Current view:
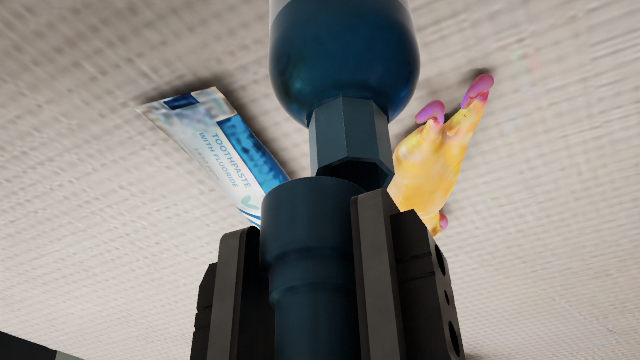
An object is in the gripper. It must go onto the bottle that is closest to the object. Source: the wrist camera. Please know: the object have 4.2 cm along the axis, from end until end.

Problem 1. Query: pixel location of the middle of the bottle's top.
(352, 180)

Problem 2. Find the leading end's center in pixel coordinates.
(316, 203)

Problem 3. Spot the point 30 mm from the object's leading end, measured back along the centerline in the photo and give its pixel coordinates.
(324, 331)

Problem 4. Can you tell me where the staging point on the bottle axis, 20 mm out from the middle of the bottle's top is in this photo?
(359, 260)

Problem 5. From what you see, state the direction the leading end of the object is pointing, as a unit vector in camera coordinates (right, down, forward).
[-0.06, -0.83, 0.56]

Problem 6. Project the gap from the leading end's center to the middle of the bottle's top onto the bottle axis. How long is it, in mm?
4 mm

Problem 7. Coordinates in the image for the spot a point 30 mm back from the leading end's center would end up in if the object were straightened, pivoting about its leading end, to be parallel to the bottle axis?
(321, 332)

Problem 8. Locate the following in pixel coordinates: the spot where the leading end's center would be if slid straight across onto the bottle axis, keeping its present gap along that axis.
(353, 194)

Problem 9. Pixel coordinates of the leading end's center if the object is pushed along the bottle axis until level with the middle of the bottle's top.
(315, 189)

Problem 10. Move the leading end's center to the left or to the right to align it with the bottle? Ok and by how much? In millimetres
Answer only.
right, 9 mm

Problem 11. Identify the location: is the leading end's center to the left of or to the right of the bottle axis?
left

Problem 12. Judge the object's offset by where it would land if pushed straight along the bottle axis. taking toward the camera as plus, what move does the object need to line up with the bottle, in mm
+3 mm

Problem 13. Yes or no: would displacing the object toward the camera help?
Yes
